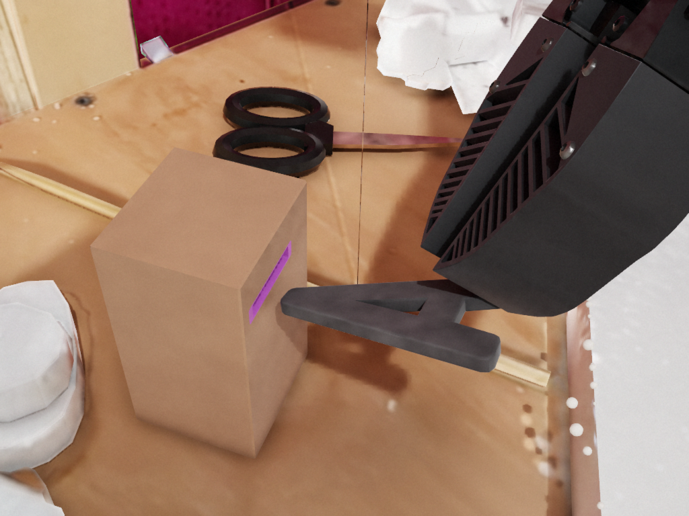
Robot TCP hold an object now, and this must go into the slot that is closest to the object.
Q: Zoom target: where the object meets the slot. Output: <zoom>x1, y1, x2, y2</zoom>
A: <zoom>250, 70, 620, 440</zoom>
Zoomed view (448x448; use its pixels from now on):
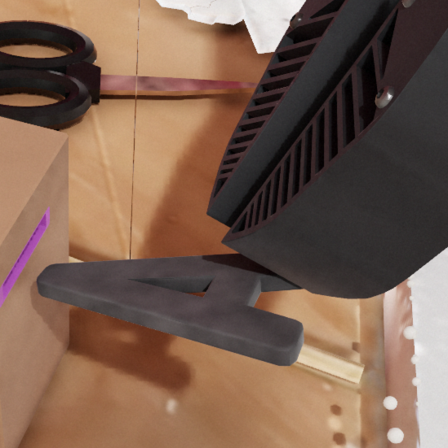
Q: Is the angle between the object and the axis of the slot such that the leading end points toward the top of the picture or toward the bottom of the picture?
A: down
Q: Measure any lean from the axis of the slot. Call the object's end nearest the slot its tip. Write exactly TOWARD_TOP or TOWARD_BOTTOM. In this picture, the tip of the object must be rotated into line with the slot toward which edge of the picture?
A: TOWARD_TOP
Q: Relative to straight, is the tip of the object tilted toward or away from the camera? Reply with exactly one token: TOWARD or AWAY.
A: AWAY
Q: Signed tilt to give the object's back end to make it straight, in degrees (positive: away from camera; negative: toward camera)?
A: +11°
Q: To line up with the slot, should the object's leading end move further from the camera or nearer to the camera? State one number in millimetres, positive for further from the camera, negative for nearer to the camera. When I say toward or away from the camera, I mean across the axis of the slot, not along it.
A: -2.6
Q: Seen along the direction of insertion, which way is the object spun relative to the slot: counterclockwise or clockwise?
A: It's spun clockwise.
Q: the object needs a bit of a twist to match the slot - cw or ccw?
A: ccw
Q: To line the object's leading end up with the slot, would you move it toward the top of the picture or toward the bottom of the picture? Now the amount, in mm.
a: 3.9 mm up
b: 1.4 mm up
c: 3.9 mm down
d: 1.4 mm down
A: a
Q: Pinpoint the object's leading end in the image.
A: [42, 279]
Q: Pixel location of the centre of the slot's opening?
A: [25, 255]
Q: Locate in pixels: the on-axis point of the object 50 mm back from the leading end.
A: [272, 300]
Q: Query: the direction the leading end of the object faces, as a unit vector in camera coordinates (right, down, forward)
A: [-0.92, -0.06, 0.38]
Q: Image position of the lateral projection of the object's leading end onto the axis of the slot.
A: [44, 260]
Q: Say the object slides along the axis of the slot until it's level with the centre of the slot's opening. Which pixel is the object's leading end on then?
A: [23, 273]
